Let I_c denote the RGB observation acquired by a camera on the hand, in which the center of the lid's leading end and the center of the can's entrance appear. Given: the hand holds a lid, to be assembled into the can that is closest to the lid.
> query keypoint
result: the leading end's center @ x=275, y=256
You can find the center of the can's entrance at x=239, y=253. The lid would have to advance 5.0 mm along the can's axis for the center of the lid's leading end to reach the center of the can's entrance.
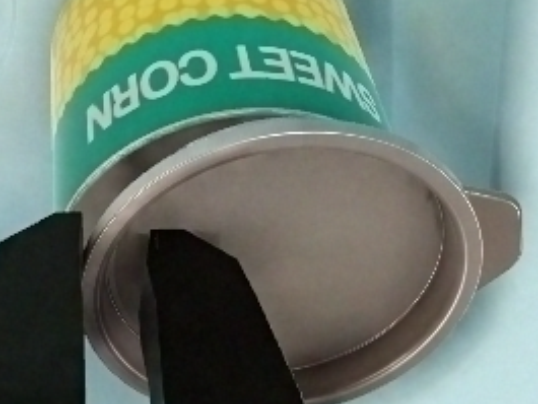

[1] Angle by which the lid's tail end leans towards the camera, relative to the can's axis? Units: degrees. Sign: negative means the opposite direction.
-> 4

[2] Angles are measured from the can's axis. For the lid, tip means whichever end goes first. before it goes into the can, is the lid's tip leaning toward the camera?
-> no

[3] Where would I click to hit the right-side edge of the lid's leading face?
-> x=444, y=220

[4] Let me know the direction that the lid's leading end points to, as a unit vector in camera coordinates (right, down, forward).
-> [-0.13, -0.69, 0.71]

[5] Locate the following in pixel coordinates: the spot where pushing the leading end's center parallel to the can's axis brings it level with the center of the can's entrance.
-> x=270, y=233

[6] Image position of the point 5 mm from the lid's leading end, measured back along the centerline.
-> x=280, y=278

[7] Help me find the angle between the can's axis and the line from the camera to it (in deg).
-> 48°

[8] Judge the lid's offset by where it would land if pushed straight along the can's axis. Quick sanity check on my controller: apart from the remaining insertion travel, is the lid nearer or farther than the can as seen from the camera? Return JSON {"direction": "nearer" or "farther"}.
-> {"direction": "nearer"}

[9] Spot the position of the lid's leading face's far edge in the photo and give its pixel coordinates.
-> x=295, y=362
